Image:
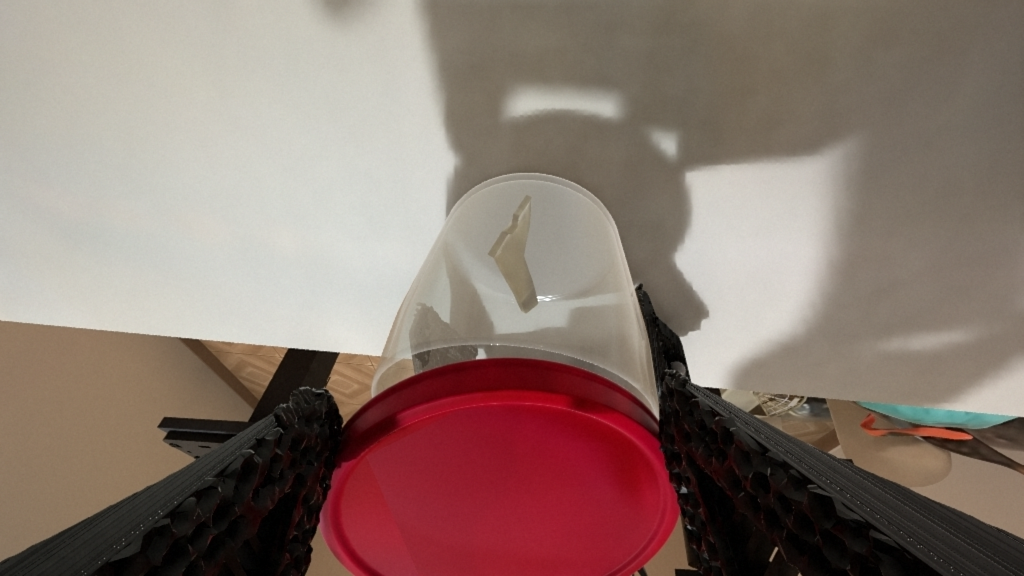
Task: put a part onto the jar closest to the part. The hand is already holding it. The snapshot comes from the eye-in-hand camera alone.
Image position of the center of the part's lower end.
(502, 492)
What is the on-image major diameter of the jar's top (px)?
289
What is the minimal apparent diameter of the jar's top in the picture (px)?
124
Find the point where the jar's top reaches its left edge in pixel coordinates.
(373, 405)
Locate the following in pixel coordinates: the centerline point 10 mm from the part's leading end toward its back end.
(503, 526)
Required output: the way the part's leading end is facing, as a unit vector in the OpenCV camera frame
[-0.05, -0.47, 0.88]
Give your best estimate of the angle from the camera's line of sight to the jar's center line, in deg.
66.9
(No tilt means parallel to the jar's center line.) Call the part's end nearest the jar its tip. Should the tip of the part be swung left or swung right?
It should be swung right.
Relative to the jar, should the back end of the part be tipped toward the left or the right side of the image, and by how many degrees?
Toward the left side, 7.3 degrees
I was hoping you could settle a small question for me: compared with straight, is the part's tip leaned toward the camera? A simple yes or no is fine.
No
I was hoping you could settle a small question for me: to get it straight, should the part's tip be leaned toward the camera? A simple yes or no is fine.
Yes
